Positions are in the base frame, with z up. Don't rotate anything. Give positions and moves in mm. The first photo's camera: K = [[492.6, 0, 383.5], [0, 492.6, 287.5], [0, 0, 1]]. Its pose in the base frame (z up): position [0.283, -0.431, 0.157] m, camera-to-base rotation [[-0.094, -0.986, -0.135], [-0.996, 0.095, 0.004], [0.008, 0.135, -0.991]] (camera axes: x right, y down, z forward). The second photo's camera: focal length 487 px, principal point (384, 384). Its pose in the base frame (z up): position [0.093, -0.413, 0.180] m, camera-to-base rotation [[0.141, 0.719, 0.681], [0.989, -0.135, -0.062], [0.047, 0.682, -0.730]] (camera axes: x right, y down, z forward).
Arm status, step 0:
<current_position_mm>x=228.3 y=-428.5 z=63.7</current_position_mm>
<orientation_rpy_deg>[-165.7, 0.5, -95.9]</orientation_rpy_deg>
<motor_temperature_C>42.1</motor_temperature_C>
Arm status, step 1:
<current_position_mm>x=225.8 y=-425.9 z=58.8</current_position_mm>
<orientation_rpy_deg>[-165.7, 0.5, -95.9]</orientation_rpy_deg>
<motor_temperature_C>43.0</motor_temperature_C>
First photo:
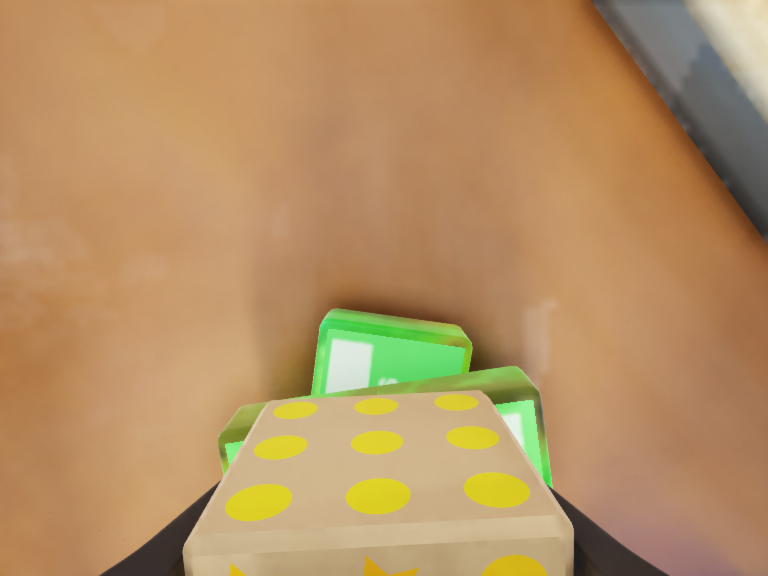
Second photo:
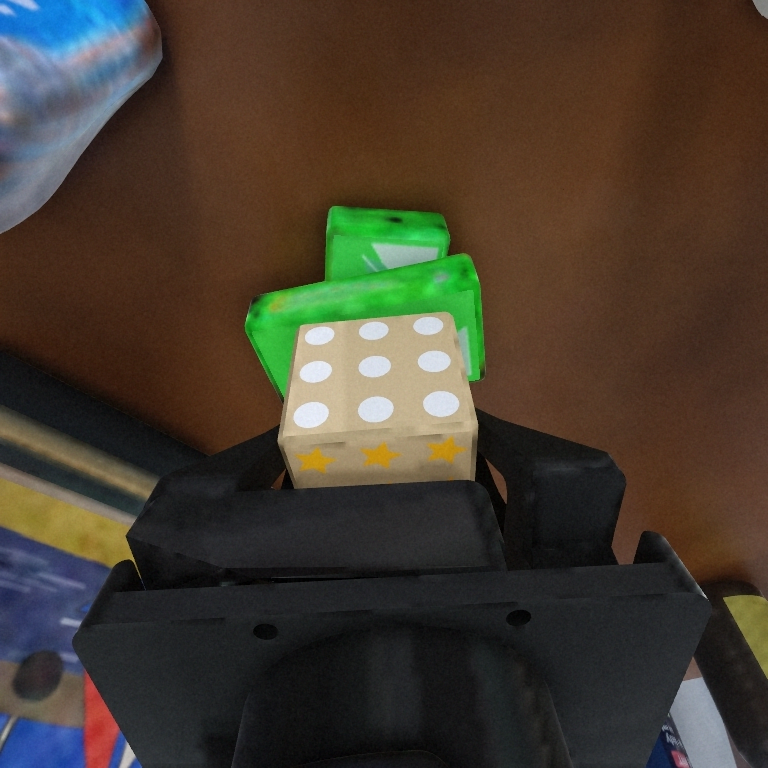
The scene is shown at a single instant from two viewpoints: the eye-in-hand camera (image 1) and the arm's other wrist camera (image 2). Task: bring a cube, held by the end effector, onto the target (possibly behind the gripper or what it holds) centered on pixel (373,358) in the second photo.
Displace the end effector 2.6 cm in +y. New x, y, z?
x=225.8 y=-399.9 z=58.8
